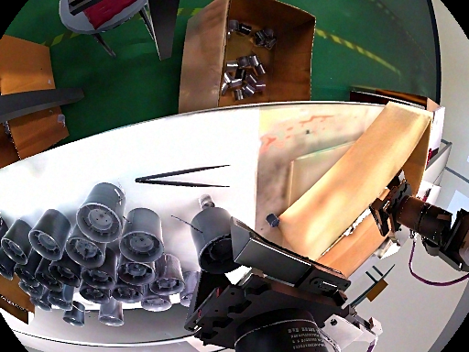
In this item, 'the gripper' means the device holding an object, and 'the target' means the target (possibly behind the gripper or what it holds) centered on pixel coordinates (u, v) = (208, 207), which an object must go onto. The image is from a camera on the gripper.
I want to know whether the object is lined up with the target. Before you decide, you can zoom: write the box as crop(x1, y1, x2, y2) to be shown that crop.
crop(160, 170, 260, 270)
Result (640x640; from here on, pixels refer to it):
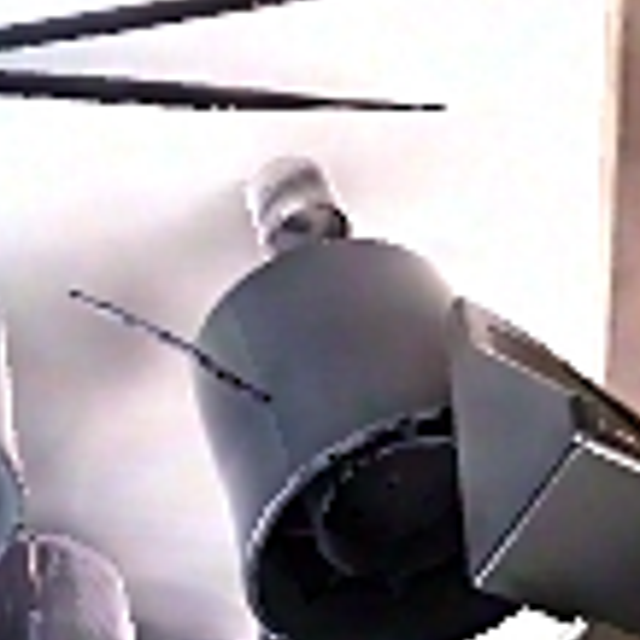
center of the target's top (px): [308, 239]
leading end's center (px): [330, 359]
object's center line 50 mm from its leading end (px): [428, 547]
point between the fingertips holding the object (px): [435, 469]
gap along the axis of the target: 32.2 mm
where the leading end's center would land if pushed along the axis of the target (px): [291, 258]
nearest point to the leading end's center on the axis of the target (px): [349, 339]
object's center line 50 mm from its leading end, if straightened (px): [413, 563]
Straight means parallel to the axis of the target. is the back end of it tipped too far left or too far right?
right
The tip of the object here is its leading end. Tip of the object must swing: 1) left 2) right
2
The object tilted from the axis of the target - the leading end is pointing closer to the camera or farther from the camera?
farther
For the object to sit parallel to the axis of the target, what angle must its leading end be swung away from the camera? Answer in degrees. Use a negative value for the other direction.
-3
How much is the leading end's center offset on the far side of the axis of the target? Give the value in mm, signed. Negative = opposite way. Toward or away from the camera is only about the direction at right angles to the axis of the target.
3.0
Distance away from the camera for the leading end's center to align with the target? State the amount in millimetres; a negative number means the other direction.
-3.0
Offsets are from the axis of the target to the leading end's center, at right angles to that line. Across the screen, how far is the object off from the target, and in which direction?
4.5 mm to the left
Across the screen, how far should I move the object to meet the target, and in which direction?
4.5 mm to the right
